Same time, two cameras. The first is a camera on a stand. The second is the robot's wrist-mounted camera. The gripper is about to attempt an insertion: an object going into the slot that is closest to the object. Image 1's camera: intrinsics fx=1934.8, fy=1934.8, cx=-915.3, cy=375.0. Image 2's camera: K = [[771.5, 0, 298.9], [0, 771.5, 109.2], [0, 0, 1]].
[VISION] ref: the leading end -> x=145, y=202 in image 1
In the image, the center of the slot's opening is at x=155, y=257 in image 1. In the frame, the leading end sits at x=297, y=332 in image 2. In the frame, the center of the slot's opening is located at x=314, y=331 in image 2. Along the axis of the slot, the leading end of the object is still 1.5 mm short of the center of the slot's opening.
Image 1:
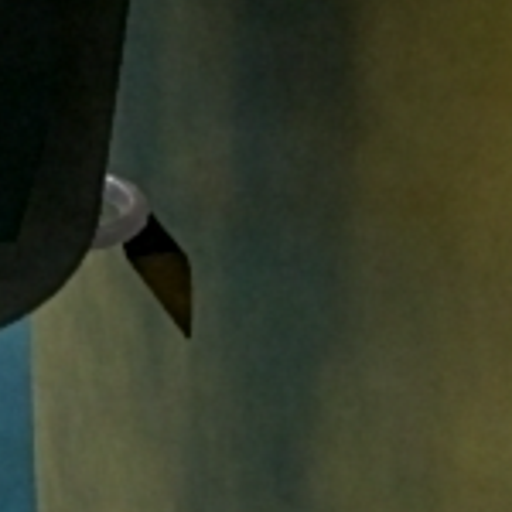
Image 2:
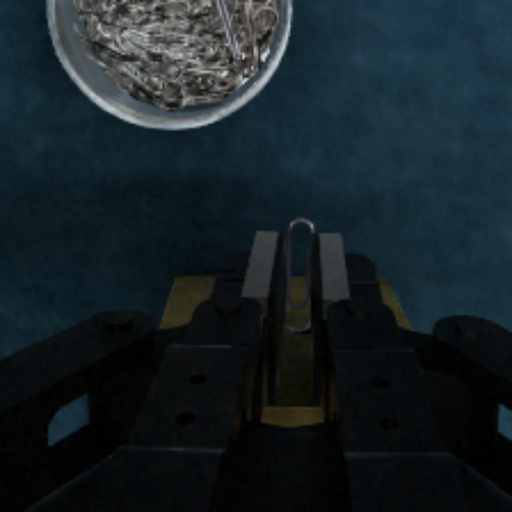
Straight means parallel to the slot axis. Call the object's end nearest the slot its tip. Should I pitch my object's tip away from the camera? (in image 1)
No.
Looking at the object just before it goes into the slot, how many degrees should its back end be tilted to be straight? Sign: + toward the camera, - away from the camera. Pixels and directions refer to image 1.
-4°
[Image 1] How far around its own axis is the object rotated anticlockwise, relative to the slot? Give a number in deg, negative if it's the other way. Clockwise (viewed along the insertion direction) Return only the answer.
-4
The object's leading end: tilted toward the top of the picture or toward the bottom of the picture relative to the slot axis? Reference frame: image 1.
Down
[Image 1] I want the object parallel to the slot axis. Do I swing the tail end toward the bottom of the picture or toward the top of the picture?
Down
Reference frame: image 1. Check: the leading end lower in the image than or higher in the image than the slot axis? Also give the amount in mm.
2.3 mm higher
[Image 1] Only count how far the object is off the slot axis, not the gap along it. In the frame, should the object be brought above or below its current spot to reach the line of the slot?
Below
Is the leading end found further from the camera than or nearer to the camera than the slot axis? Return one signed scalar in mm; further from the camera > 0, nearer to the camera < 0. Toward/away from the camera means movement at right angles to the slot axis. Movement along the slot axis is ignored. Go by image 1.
-5.8
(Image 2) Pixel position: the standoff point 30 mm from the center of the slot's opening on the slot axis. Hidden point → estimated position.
x=318, y=211
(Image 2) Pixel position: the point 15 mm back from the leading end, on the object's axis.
x=298, y=274
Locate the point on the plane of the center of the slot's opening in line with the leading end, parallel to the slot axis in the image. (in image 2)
x=297, y=338
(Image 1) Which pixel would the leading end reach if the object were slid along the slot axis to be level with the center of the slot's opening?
x=187, y=196
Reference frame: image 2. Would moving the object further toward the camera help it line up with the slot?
No
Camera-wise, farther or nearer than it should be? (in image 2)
Nearer
